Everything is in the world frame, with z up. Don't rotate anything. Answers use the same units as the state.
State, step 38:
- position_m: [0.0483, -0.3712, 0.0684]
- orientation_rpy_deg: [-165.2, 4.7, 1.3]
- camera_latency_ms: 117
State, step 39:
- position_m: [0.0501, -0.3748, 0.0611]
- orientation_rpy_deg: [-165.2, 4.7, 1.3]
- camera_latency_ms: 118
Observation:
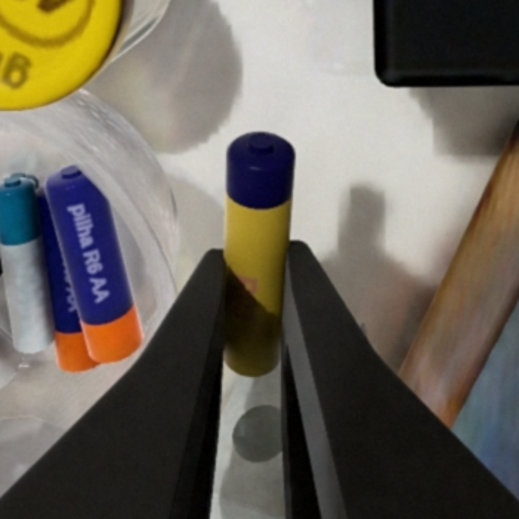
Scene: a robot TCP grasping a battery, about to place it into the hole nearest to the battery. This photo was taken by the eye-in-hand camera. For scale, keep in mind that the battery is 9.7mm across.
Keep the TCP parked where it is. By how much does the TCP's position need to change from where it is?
[0.0000, 0.0000, 0.0000]
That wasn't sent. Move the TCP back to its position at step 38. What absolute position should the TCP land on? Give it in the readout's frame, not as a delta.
[0.0483, -0.3712, 0.0684]
